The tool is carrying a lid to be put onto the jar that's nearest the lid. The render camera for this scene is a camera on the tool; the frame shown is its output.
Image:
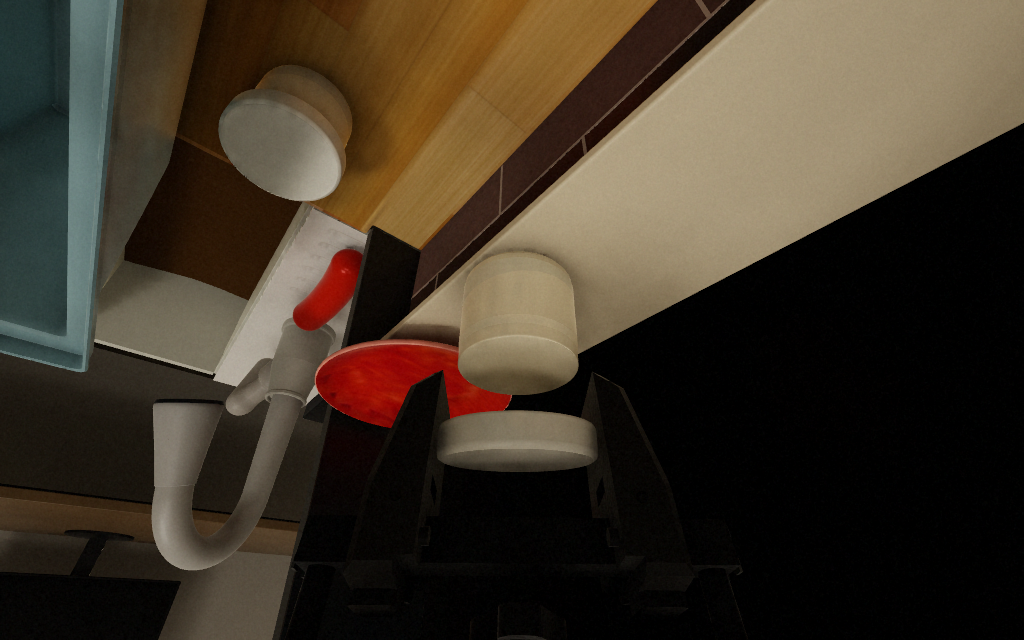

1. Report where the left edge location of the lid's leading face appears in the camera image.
(439, 430)
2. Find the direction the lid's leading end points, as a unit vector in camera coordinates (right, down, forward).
[0.01, -0.89, 0.45]
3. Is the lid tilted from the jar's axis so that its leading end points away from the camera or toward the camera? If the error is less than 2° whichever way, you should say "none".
Toward
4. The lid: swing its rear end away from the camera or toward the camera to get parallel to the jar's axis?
Toward
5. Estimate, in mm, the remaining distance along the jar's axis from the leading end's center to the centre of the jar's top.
21.7 mm
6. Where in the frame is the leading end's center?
(517, 430)
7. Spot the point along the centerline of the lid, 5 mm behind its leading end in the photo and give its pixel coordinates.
(517, 448)
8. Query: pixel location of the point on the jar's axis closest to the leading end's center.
(517, 434)
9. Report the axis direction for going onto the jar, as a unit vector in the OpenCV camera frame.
[0.01, -0.81, 0.58]
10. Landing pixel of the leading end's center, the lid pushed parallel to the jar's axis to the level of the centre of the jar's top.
(517, 364)
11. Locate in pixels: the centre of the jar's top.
(518, 369)
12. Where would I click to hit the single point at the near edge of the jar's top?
(518, 335)
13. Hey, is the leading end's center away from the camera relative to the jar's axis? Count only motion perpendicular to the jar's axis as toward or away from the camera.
No
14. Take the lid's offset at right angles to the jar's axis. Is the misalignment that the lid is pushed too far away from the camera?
No
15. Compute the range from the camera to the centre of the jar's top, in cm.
13.8 cm
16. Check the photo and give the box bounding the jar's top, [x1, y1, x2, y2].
[458, 336, 578, 395]
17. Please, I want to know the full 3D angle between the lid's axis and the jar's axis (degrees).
9°
